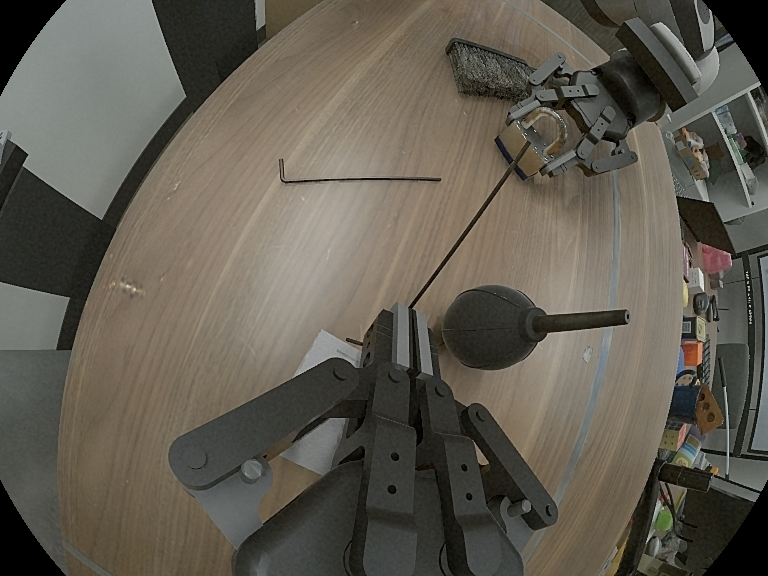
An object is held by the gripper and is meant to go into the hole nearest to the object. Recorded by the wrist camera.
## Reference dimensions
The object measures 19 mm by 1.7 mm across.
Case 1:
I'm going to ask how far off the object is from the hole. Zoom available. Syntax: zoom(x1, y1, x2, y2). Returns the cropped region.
zoom(290, 210, 460, 380)
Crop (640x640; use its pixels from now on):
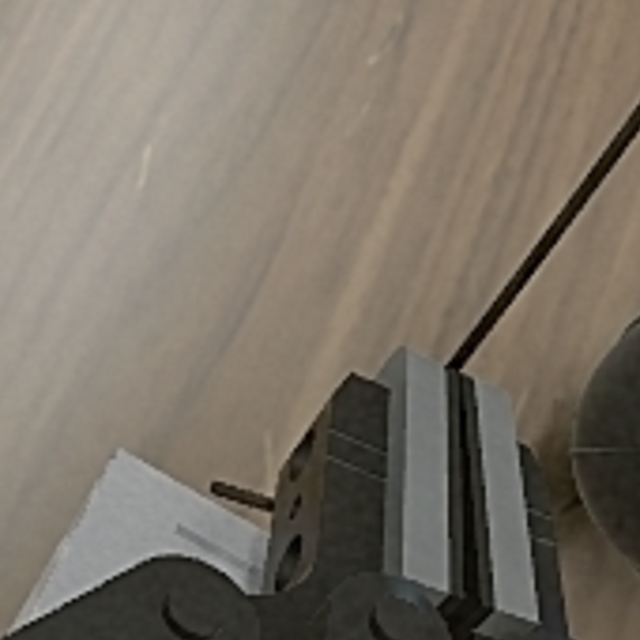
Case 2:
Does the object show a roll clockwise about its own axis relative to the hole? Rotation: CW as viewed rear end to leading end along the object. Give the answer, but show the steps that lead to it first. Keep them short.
Across its leading end, its midline runs from (207, 494) to (333, 529)
Matched to the hole, that would run from (210, 480) to (332, 543)
So it's rolled about 16° anticlockwise
=> No
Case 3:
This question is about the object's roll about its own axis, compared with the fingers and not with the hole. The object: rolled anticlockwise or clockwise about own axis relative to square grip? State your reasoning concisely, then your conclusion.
Across its leading end, its midline runs from (207, 494) to (333, 529)
Square in the fingers, that would run from (207, 487) to (333, 536)
So it's rolled about 8° anticlockwise
=> Anticlockwise
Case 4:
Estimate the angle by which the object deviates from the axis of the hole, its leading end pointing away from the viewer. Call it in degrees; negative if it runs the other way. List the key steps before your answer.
If it were straight, the object would be seen about 60° from end-on
It's seen about 47° from end-on
Its rear end leans 60 - 47 = 13° toward the viewer, so its leading end points away from the viewer
=> 13
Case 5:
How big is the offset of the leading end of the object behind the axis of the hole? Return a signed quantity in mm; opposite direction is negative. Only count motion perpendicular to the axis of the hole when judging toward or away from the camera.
2.4
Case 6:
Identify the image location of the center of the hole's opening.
(239, 563)
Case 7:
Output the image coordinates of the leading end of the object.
(271, 512)
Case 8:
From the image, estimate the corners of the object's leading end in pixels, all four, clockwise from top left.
(207, 489), (332, 524), (333, 533), (207, 499)
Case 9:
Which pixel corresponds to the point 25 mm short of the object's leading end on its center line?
(360, 387)
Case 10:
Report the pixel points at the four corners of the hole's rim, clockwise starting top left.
(177, 523), (302, 592), (301, 602), (173, 532)
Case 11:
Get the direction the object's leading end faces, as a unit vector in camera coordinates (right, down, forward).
[-0.47, 0.71, 0.52]
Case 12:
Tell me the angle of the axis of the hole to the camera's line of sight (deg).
57
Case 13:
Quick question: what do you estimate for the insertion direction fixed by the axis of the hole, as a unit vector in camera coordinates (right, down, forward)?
[-0.53, 0.79, 0.31]
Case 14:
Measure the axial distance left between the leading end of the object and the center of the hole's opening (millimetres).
8.0
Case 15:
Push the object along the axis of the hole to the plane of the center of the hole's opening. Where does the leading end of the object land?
(242, 553)
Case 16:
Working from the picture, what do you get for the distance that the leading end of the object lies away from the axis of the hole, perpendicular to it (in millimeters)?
2.4
